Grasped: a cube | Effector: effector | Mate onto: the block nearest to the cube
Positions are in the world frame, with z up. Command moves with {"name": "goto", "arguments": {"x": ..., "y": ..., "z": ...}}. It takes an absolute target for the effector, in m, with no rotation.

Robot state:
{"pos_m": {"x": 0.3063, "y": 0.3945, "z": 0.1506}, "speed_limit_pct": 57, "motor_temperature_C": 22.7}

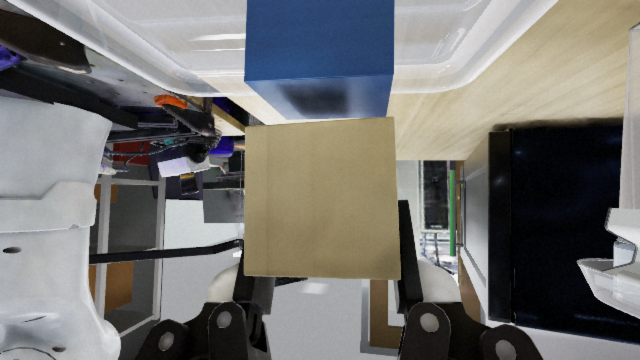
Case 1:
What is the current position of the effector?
{"x": 0.3063, "y": 0.3945, "z": 0.1506}

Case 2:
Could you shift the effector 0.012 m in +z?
{"name": "goto", "arguments": {"x": 0.3063, "y": 0.3945, "z": 0.1626}}
